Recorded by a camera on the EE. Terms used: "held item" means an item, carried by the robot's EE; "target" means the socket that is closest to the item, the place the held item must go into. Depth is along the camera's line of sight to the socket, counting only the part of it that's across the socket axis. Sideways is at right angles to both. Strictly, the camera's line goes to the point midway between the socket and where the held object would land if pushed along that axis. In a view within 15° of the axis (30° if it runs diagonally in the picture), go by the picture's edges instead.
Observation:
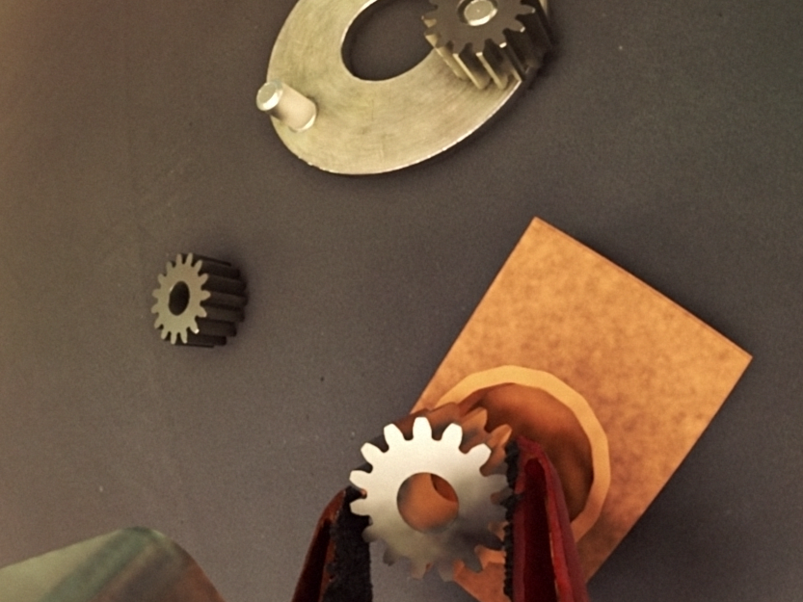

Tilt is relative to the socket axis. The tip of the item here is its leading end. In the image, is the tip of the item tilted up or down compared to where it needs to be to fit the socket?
up
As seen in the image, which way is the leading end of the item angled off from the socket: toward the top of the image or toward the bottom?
top
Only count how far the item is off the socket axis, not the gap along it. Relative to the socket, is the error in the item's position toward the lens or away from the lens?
Away from the lens
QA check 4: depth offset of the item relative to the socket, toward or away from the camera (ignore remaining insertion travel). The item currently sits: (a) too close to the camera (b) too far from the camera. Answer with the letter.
b
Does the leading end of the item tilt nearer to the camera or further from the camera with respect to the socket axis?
further
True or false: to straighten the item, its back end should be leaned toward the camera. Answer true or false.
false
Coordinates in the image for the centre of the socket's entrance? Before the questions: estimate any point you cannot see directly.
[509, 467]
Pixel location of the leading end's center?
[456, 476]
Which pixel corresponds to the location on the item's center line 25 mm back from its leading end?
[427, 503]
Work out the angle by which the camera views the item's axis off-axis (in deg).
22°
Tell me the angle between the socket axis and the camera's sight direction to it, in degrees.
18°
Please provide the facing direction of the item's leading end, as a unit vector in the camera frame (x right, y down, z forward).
[0.31, -0.12, 0.94]
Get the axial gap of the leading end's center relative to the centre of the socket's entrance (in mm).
4.9 mm
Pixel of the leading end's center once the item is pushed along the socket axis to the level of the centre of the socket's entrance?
[462, 474]
